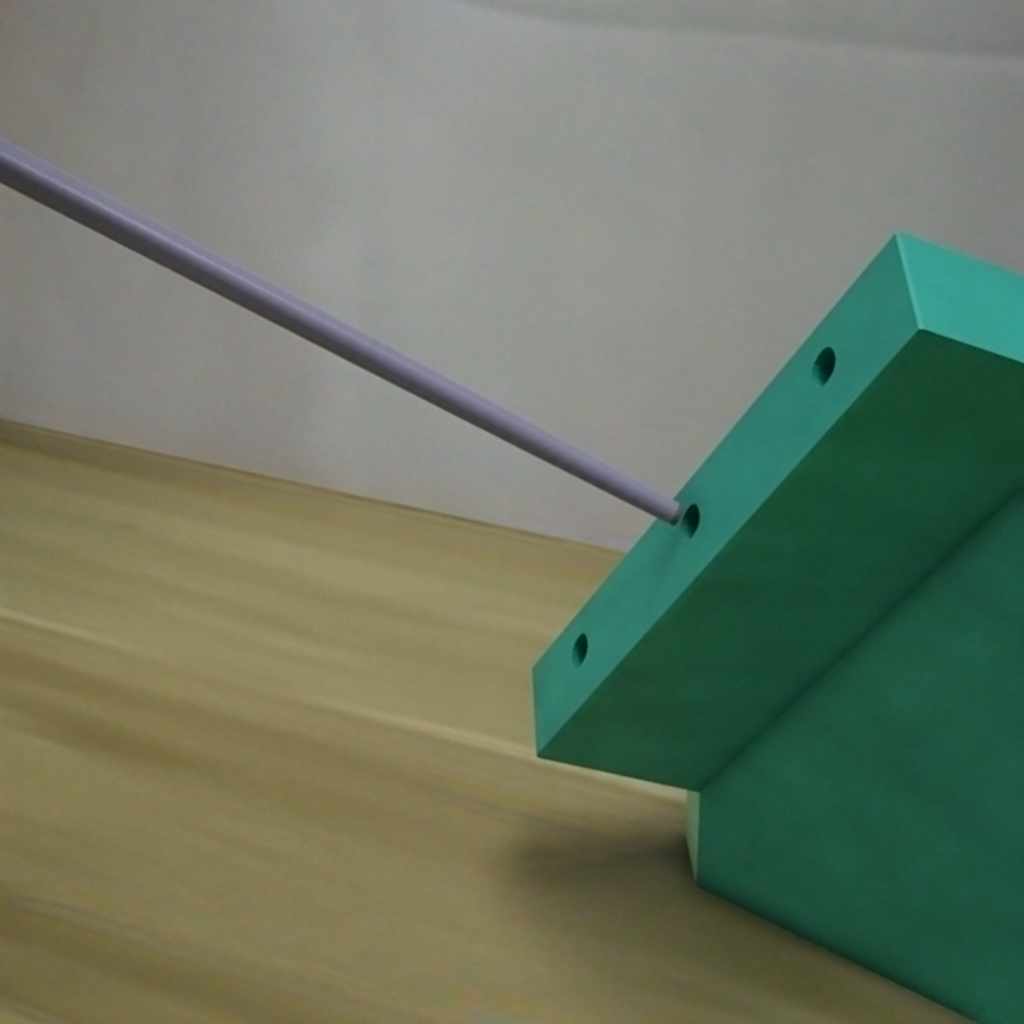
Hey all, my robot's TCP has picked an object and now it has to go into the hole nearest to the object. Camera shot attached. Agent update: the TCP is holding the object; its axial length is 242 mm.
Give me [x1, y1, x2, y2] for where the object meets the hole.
[540, 440, 720, 620]
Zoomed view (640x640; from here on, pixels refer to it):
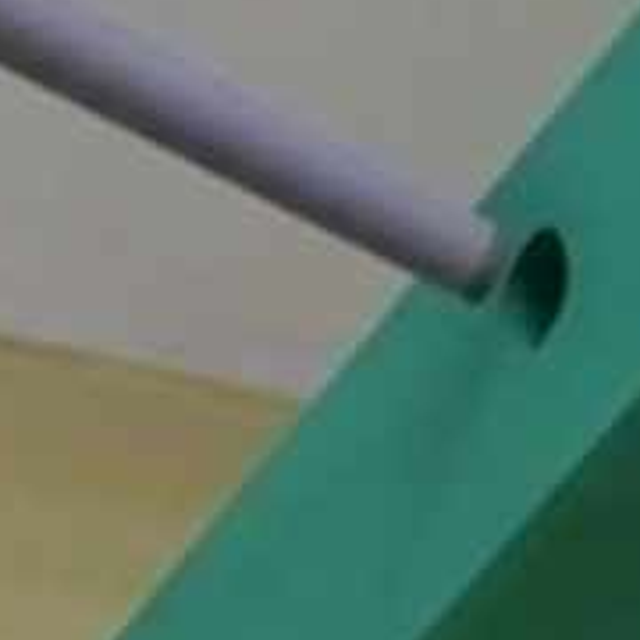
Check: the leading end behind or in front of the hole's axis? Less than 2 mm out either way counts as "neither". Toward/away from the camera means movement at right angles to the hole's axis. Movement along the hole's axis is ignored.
neither
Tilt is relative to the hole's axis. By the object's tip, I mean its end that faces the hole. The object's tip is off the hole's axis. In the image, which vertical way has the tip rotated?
Down
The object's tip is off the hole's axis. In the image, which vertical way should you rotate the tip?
Up
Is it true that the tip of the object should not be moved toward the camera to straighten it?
Yes
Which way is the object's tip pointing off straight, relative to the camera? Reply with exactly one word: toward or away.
toward
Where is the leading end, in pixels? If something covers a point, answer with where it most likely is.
(496, 272)
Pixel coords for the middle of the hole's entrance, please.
(533, 293)
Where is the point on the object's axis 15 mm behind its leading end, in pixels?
(224, 129)
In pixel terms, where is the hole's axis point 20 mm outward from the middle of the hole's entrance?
(168, 193)
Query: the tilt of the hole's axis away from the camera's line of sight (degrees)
64
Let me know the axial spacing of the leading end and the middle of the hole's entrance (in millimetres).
2.1
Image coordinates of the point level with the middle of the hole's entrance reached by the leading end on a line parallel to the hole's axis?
(534, 282)
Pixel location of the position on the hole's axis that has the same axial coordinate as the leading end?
(496, 283)
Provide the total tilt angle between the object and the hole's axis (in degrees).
22
